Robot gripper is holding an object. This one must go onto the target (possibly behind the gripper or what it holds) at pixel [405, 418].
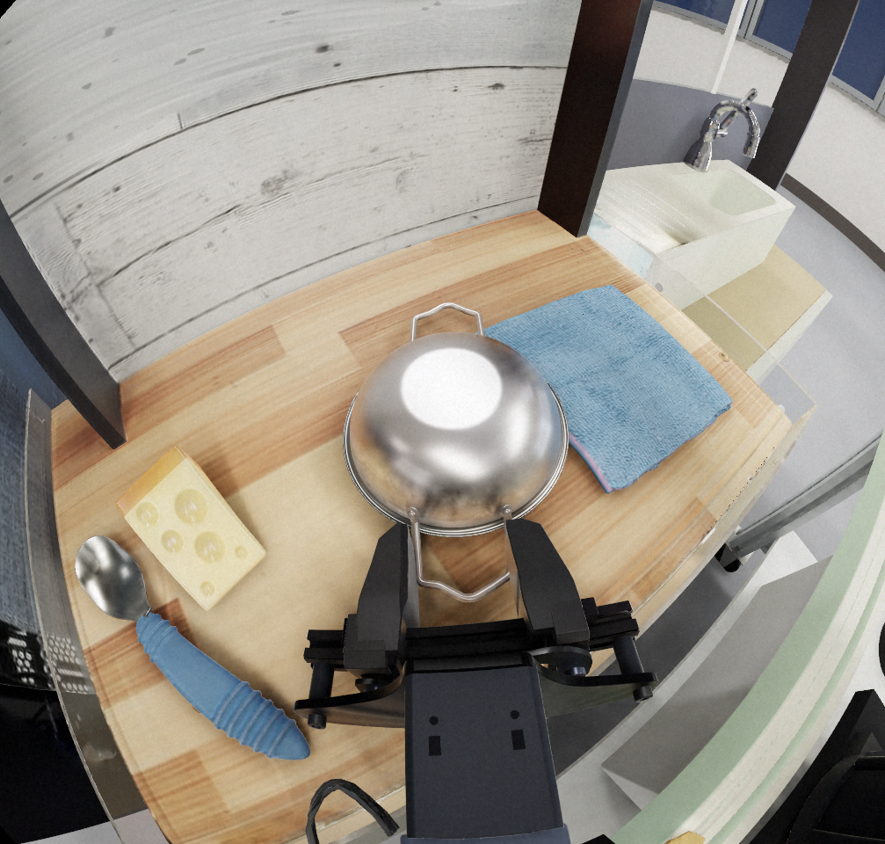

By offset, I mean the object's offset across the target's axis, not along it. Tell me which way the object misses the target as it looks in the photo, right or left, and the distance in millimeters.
Right, 24.4 millimeters

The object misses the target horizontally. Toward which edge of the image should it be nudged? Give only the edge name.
left

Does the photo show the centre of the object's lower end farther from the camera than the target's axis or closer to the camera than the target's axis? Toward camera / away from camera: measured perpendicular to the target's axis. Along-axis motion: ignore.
Closer

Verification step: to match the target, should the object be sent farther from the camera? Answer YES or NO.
YES

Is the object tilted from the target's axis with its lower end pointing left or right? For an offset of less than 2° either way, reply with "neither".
Right

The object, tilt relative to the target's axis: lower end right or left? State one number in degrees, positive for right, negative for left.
5

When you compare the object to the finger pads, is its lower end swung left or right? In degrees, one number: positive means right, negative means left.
-1

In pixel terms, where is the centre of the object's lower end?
(460, 426)

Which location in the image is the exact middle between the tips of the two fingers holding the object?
(462, 541)

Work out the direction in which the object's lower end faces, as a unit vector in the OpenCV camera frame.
[0.00, 0.54, 0.84]

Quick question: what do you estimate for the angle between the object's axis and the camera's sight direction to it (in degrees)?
32°

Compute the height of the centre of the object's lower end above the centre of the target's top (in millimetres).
10.3 mm

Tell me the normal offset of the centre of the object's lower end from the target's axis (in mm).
26.7 mm
